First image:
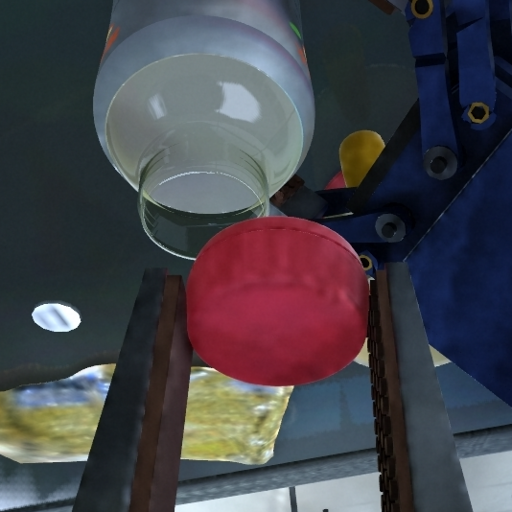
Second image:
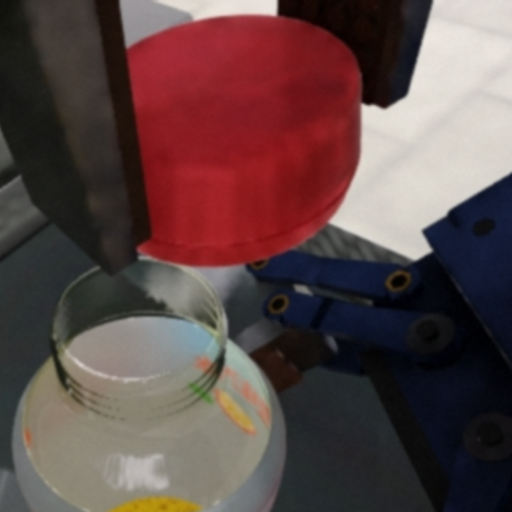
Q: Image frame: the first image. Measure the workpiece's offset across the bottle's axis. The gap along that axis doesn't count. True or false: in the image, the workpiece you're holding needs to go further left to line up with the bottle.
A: True
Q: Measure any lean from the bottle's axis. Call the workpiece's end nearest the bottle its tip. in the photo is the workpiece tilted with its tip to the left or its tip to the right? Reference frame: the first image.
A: right
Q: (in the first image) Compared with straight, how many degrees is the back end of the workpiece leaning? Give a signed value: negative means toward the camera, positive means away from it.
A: -2°
